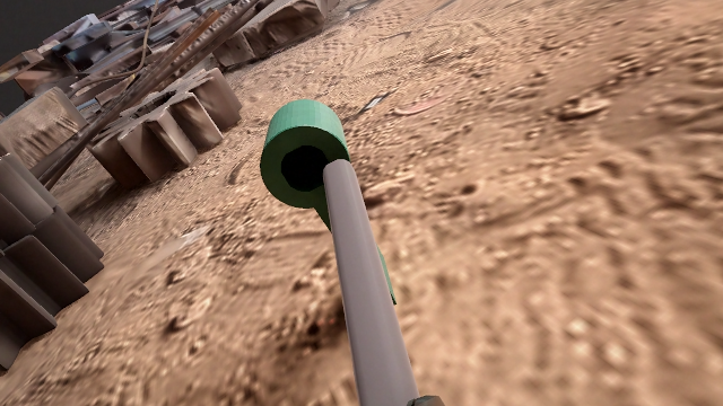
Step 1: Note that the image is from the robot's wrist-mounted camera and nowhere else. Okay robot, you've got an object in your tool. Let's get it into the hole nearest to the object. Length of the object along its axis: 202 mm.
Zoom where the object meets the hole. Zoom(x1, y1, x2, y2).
zoom(230, 50, 450, 270)
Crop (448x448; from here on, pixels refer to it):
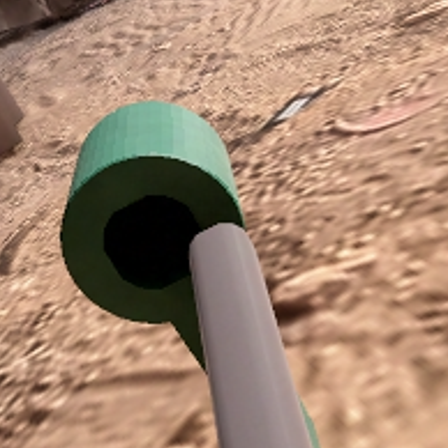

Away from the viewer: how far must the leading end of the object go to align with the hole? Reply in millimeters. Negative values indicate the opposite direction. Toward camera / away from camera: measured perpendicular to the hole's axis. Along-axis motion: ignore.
1

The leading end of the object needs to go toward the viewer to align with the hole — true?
no

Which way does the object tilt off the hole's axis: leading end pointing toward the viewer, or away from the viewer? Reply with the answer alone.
toward

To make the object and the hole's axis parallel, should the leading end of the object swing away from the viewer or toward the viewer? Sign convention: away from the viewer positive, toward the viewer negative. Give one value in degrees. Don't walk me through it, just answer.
6

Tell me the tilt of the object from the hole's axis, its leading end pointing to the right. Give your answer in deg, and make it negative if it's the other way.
-2

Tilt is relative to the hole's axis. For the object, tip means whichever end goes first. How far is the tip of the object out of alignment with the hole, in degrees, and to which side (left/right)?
2 degrees, left
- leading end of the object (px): (222, 253)
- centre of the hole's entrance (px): (154, 243)
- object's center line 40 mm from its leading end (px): (259, 419)
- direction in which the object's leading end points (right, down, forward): [-0.15, -0.53, 0.84]
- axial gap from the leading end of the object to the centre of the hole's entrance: 9 mm
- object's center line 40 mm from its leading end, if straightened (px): (245, 392)
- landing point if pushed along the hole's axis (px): (218, 230)
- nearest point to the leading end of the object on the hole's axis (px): (154, 266)
